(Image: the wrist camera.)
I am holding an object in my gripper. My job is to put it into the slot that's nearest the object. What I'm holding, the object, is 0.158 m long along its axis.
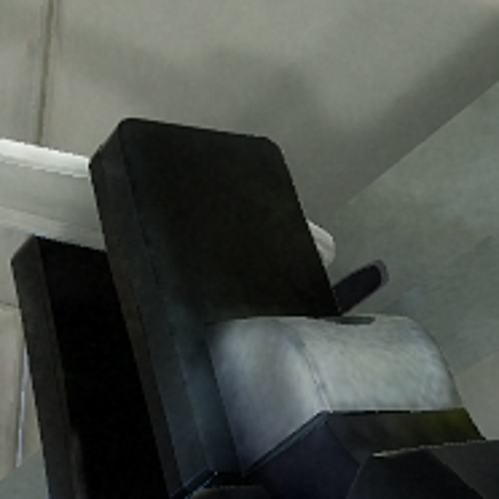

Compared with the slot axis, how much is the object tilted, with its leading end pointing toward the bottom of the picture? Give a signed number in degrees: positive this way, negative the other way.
0

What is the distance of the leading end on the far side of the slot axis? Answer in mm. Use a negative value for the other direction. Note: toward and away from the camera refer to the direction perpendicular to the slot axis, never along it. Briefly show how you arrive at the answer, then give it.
Leading end at [330, 256], slot at [340, 298]
Gap along the axis ≈ 8.8 mm
Pushed straight in, it lands at [377, 266]
Its miss has a component of 30.6 px nearer to the camera
Scale that way ≈ 5.63 px/mm
Offset = 30.6 / 5.63 = 5.4 mm
So: -5.4

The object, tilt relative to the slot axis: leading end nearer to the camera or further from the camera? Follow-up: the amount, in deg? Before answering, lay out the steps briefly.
If it were straight, the object would be seen about 45° from end-on
It's seen about 53° from end-on
Its back end leans 53 - 45 = 8° further from the camera, so its leading end points nearer to the camera
So: Nearer, 8°

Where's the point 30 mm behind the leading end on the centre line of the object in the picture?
[115, 209]

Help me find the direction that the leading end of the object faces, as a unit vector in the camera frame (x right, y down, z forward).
[0.85, 0.23, 0.48]

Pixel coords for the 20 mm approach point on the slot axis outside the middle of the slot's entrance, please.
[227, 277]

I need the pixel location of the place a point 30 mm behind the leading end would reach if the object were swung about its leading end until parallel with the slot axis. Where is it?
[133, 214]
